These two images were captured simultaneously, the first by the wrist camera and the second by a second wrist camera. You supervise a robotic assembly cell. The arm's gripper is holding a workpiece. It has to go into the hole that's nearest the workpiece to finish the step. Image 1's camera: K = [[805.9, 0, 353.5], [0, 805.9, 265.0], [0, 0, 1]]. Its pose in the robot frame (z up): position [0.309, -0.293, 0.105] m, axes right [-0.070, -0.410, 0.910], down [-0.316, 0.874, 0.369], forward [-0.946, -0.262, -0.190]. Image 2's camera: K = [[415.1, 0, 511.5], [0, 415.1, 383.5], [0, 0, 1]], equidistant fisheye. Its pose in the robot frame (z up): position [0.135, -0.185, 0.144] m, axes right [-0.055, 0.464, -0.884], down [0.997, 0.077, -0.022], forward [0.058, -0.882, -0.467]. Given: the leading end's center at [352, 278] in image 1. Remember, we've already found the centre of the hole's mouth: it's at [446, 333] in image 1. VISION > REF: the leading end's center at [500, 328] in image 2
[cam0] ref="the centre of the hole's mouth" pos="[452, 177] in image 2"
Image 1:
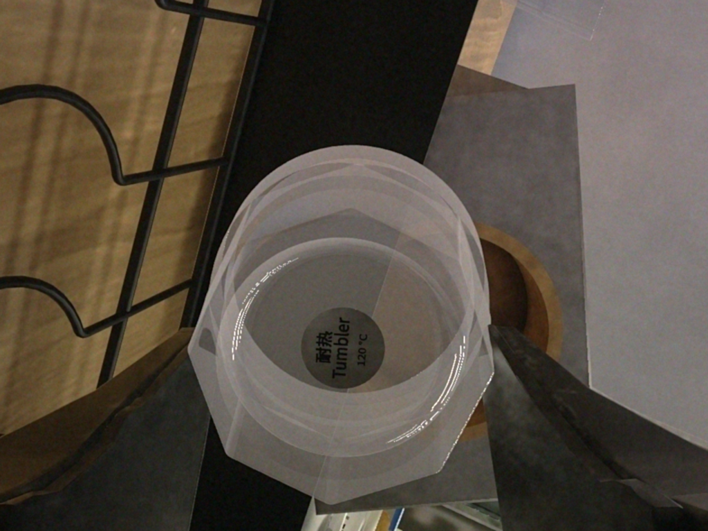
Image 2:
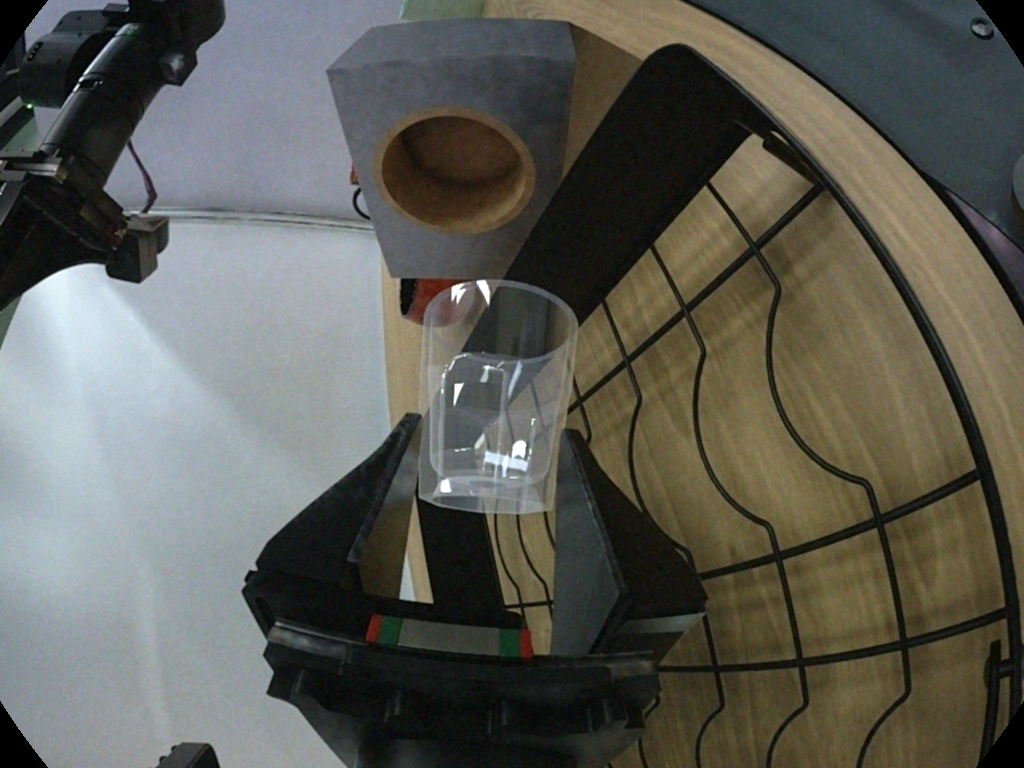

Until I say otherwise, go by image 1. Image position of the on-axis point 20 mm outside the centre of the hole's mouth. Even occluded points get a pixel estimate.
[452, 350]
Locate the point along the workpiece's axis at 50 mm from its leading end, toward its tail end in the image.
[346, 326]
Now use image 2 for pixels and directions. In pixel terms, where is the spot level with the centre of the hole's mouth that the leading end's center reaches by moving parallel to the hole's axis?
[508, 228]
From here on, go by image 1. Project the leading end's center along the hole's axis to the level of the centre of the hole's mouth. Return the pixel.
[358, 243]
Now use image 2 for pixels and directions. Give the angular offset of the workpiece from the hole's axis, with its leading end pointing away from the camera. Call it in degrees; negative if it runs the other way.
-0.6
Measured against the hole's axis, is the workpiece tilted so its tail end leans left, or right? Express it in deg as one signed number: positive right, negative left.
-0.6
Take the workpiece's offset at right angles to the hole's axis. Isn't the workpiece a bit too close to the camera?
No
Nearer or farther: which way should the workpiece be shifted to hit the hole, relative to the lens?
Nearer
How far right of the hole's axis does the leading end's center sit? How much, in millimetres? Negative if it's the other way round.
30.1
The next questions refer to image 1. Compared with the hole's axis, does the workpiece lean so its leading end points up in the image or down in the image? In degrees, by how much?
Down, 0.6°
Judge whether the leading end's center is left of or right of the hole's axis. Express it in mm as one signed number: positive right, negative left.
-28.5
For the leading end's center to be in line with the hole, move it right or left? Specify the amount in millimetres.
Right, 28.5 mm
